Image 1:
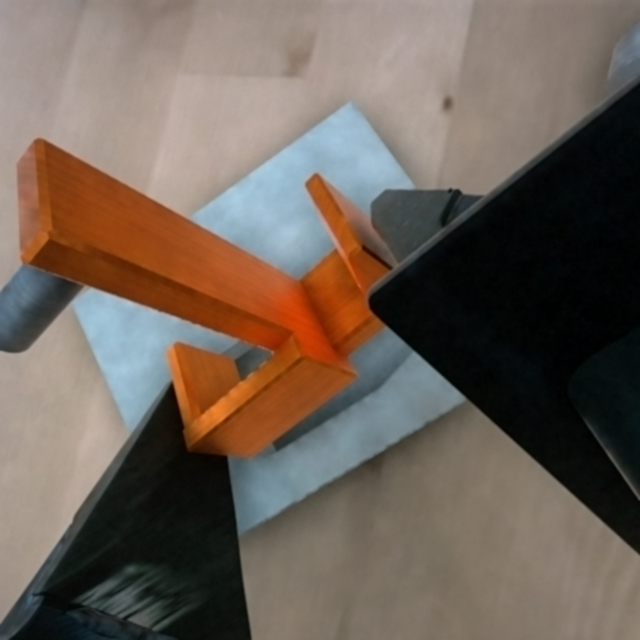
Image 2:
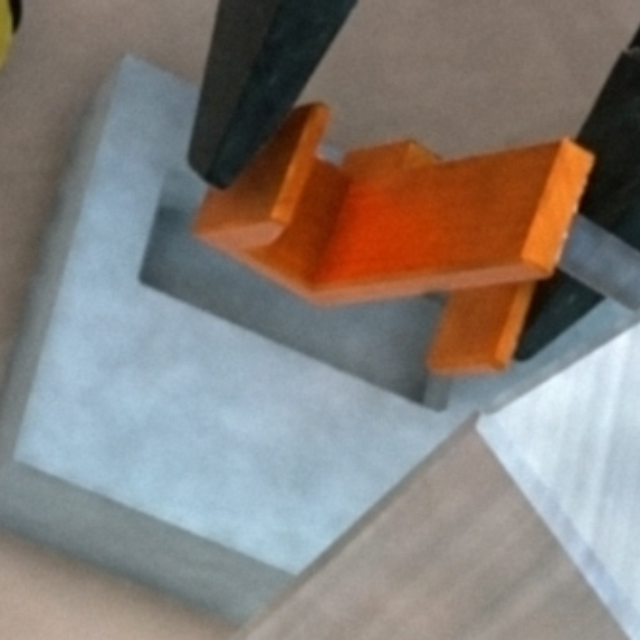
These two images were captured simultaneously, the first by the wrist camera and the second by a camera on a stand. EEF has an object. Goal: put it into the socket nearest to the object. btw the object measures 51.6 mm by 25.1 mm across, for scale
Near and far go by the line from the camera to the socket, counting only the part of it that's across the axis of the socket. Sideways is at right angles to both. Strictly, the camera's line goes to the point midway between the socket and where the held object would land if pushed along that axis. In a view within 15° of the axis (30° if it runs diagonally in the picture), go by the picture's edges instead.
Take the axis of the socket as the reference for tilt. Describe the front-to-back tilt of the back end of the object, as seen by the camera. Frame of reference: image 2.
Leaning toward the camera
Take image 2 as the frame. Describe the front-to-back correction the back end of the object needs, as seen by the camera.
Leaning away from the camera
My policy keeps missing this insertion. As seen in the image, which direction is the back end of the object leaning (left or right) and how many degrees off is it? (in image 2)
Right, 20 degrees
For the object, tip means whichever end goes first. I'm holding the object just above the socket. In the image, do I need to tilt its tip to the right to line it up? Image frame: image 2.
Yes
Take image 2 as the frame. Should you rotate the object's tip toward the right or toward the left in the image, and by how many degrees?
Toward the right, 20°
